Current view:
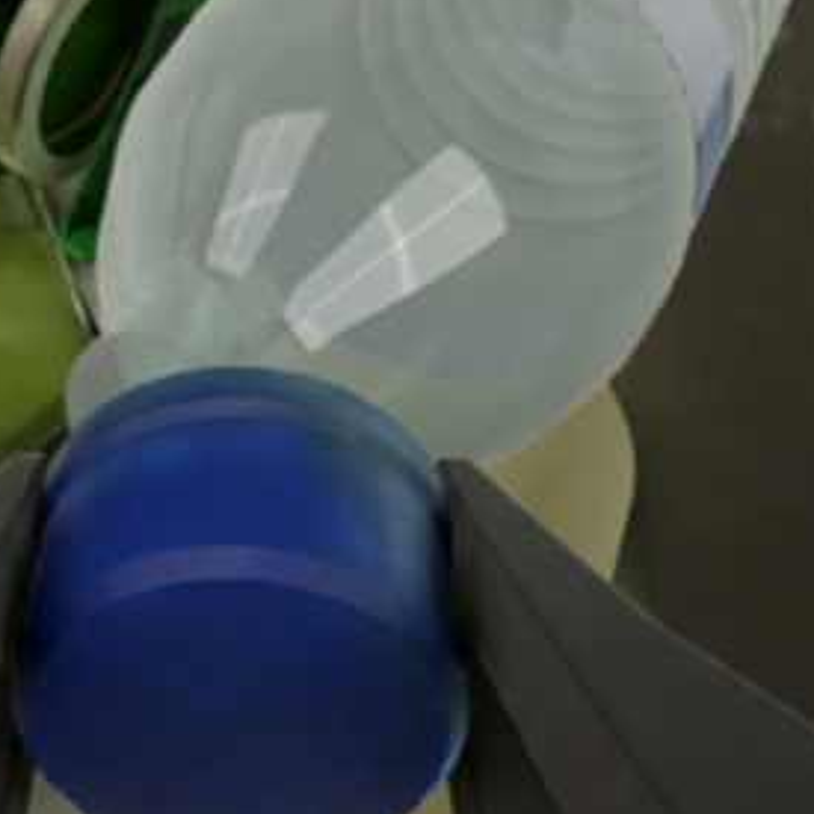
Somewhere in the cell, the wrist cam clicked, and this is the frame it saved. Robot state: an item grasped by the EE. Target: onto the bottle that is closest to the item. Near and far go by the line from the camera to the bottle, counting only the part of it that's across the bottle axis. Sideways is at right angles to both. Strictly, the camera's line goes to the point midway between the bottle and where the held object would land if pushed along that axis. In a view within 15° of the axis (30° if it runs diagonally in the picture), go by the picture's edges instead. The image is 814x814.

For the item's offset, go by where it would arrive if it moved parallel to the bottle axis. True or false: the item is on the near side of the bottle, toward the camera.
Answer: True
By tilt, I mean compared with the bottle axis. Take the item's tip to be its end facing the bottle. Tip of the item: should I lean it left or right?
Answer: Right.
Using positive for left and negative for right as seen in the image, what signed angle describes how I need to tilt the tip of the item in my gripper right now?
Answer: -24°
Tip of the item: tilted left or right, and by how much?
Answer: Left by 24°
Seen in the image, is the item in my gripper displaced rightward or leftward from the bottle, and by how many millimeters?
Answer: Rightward, 12.1 mm
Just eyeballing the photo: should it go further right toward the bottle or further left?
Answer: It should go further left.
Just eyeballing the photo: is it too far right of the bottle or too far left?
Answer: It's too far right.
